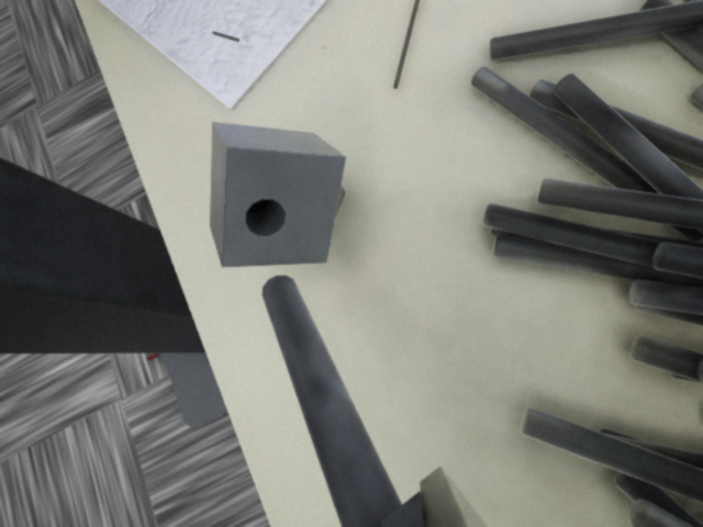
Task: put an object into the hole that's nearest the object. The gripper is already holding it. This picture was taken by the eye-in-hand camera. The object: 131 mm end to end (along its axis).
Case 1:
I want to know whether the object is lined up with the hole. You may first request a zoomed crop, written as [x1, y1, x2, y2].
[180, 150, 380, 350]
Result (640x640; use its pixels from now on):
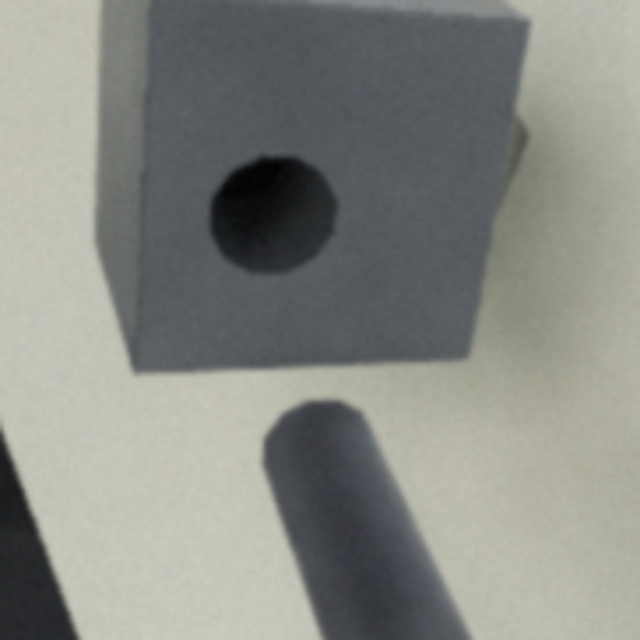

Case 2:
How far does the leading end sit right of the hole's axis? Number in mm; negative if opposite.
-6.7

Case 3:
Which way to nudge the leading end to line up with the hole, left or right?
right

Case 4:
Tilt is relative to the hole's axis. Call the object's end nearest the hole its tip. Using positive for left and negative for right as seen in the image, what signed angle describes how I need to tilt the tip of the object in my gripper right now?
2°

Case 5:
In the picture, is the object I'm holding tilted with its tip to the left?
No

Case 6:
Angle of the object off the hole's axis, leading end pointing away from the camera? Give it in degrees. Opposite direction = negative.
1

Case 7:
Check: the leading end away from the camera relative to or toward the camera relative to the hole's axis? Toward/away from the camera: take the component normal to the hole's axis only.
away
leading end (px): [314, 439]
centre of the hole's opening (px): [274, 216]
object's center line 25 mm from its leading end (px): [382, 603]
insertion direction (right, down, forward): [-0.40, -0.50, 0.77]
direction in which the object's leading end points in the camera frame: [-0.37, -0.50, 0.78]
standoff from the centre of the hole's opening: 18.4 mm
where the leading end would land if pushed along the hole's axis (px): [271, 348]
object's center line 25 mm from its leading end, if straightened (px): [392, 601]
